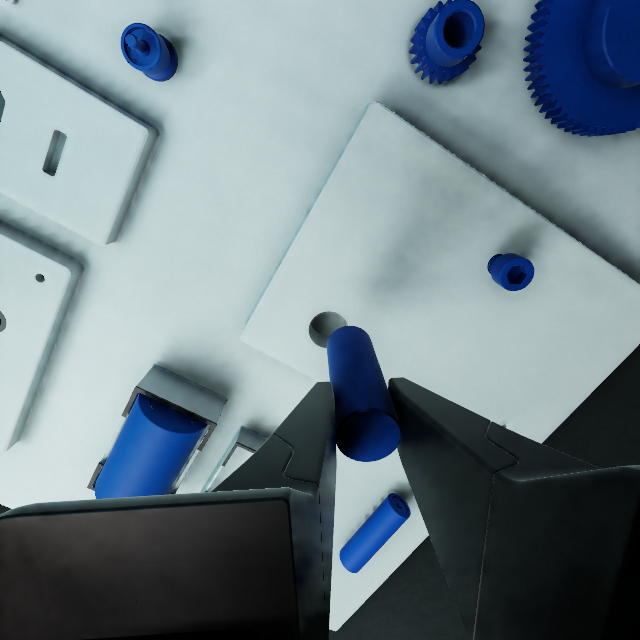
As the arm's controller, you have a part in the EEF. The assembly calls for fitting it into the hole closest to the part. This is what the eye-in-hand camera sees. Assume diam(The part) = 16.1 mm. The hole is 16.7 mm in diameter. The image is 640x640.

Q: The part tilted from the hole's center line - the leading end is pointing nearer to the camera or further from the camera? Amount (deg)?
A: 1.3° nearer

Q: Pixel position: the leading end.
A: (349, 345)

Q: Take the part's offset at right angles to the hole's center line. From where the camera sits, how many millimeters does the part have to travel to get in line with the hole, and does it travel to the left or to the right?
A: 7.1 mm, to the left

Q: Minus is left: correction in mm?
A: -7.1 mm

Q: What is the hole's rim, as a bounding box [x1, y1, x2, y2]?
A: [309, 311, 348, 348]

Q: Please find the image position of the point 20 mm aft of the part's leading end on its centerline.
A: (355, 374)

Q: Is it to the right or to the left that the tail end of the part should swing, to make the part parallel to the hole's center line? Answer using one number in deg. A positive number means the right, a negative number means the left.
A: -1.4

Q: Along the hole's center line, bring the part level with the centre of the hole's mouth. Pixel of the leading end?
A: (344, 319)

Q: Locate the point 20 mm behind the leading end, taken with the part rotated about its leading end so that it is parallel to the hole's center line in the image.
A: (353, 373)

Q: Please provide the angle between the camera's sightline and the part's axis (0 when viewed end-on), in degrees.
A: 27.1

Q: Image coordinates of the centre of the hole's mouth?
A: (328, 330)

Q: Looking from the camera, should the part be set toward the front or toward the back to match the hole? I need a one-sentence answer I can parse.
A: It should be set toward the back.

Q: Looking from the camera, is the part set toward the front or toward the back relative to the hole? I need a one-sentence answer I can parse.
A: It is set toward the front.

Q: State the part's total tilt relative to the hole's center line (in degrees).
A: 1.9
